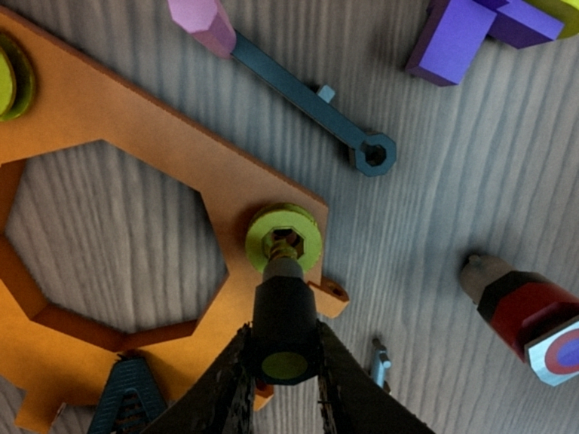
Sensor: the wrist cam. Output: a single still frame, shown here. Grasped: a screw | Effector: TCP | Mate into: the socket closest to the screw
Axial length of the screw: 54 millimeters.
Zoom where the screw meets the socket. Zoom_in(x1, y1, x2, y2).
zoom_in(220, 210, 350, 340)
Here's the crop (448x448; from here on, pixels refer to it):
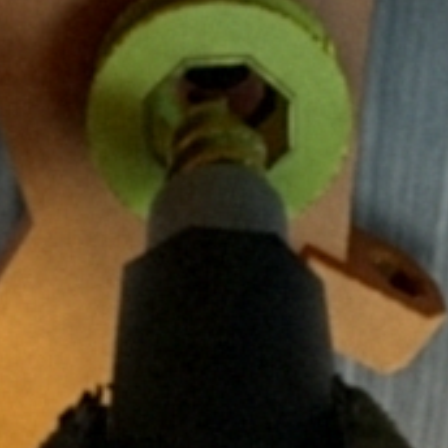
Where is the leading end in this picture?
(215, 134)
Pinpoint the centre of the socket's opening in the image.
(219, 127)
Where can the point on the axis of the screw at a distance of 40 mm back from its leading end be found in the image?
(220, 400)
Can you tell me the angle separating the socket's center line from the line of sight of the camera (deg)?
27°
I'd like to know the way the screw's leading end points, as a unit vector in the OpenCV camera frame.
[-0.03, -0.52, 0.85]
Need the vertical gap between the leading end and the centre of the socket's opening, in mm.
1.6 mm
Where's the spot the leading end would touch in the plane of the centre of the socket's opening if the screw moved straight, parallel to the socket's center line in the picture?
(215, 128)
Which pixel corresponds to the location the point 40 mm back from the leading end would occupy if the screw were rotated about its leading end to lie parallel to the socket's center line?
(225, 339)
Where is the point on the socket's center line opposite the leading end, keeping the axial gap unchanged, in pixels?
(219, 133)
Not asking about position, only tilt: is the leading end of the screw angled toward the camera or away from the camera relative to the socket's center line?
toward
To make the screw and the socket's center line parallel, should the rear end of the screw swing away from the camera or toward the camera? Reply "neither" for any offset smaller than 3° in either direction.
toward
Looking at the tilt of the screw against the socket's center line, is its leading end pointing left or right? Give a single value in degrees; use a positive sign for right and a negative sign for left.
1
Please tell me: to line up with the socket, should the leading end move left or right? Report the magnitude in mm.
right, 0.5 mm
